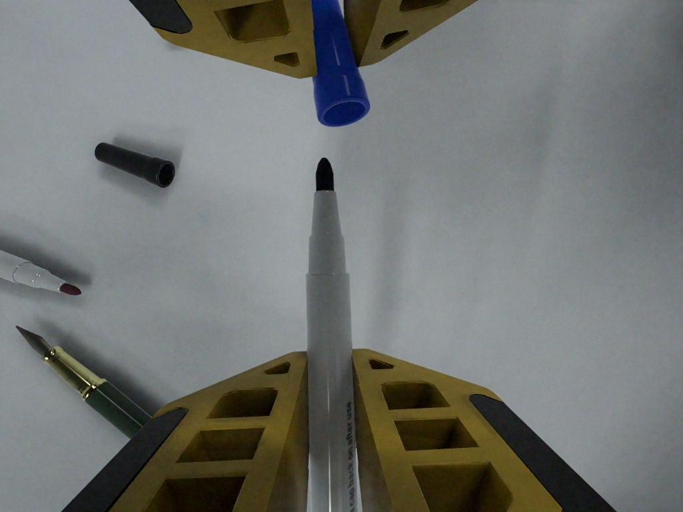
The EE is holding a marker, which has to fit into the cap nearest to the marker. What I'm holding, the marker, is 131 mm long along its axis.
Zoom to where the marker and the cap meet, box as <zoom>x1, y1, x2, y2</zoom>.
<zoom>220, 30, 460, 270</zoom>
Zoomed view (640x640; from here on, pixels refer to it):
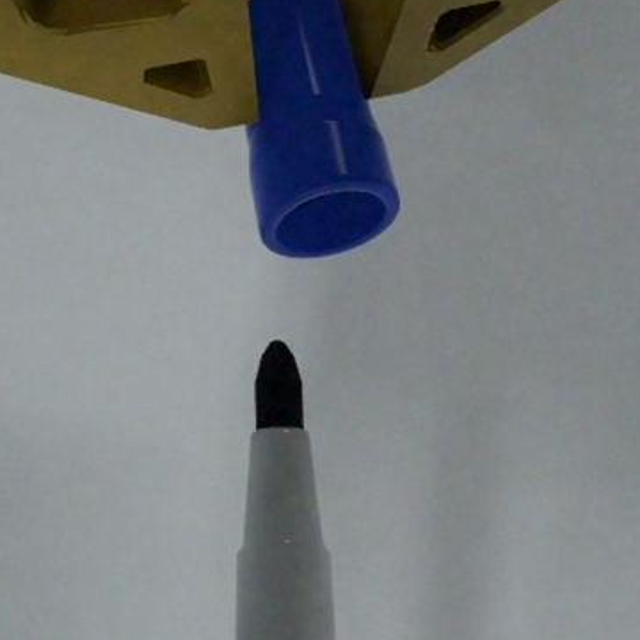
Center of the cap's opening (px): (330, 224)
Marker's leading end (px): (277, 340)
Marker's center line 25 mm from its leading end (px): (285, 605)
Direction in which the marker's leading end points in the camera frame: [-0.03, -1.00, -0.04]
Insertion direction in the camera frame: [-0.21, -0.97, 0.08]
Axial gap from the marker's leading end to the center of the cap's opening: 10 mm
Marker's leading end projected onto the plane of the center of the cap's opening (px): (254, 237)

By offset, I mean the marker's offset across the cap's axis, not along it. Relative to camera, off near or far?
Near

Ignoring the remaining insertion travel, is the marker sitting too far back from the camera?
No.

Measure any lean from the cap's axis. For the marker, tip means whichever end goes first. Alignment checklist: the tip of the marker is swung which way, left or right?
right

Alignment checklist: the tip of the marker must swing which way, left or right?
left

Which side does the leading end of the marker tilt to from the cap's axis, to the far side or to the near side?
Near side

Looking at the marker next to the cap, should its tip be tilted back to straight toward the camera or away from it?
Its tip should be tilted back away from the camera.
